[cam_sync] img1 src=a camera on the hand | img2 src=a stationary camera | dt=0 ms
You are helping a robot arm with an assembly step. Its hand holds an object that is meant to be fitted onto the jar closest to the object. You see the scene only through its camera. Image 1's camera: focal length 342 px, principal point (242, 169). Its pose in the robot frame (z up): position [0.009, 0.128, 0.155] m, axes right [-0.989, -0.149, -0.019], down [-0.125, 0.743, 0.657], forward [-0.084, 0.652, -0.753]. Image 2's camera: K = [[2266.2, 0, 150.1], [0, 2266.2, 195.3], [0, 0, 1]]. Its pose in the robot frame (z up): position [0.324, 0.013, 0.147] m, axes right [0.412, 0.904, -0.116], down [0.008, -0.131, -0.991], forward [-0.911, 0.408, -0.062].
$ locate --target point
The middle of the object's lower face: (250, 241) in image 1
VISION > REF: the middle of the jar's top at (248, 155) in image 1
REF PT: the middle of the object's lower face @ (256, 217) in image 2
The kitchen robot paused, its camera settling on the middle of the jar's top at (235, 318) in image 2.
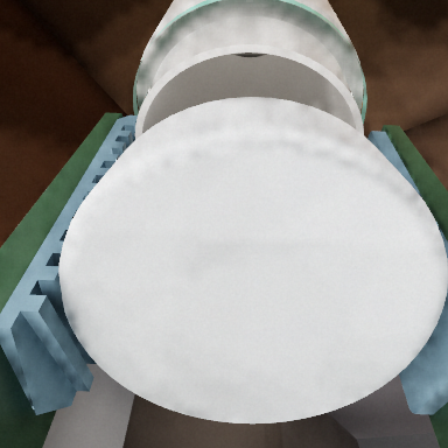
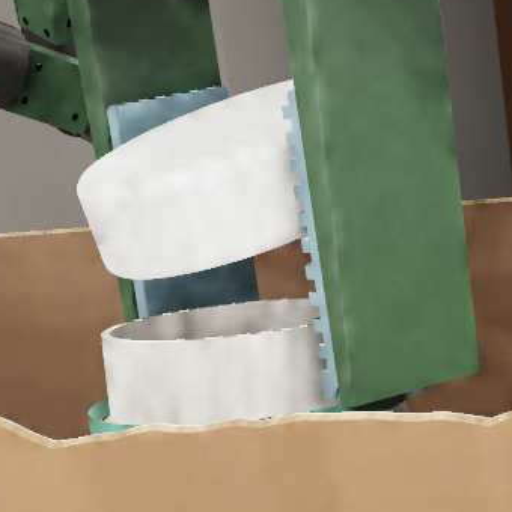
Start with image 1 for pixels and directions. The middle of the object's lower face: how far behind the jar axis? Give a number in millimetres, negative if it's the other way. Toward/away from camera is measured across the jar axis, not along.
+6.6

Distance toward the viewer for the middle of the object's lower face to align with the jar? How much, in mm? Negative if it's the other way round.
+6.6

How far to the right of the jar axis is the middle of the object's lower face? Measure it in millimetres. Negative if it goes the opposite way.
+0.5

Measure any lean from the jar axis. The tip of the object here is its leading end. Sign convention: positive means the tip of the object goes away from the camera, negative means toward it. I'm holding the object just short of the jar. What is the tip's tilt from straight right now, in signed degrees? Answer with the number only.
16

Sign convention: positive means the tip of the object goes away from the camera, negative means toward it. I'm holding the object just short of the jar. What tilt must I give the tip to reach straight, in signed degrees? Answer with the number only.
-16
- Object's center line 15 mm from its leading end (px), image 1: (252, 311)
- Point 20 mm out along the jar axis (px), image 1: (247, 240)
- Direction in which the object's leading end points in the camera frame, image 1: [0.01, -0.43, 0.90]
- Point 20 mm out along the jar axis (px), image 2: (221, 193)
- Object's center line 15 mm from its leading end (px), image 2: (224, 130)
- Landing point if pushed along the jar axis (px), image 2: (267, 312)
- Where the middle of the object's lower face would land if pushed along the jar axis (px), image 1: (250, 180)
